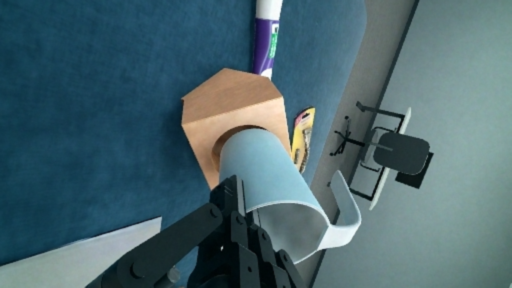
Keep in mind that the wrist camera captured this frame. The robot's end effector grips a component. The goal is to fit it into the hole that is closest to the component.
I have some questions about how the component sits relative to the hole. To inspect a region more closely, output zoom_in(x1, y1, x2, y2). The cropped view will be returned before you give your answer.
zoom_in(140, 80, 340, 280)
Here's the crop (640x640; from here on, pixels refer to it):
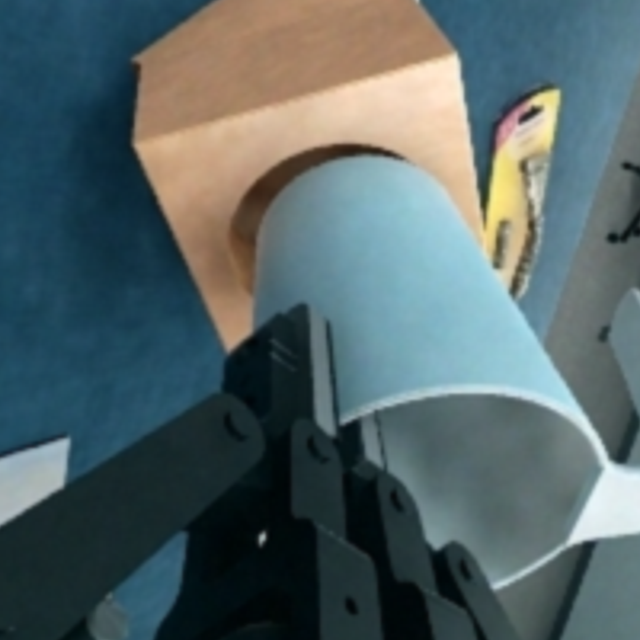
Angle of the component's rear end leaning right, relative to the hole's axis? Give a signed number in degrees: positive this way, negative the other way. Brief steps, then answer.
Leading end at (357, 239)
50 mm back along its center line: (385, 348)
If it were straight, that would be at (391, 345)
The difference has a component of 6.6 px left
At about 3.67 px/mm, that's 6.6 / 3.67 = 1.8 mm
Its rear end leans asin(1.8 / 50) = 2° that way, so its leading end points right
Answer: -2
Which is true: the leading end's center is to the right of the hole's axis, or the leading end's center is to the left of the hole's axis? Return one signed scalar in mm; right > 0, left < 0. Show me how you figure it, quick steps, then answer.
Leading end at (357, 239), hole at (338, 239)
Gap along the axis ≈ 1.7 mm
Pushed straight in, it lands at (356, 236)
Its miss has a component of 18.7 px right
Scale that way ≈ 3.06 px/mm
Offset = 18.7 / 3.06 = 6.1 mm
Answer: 6.1
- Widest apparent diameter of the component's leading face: 199 px
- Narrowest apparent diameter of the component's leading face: 157 px
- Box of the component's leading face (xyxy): [257, 153, 454, 313]
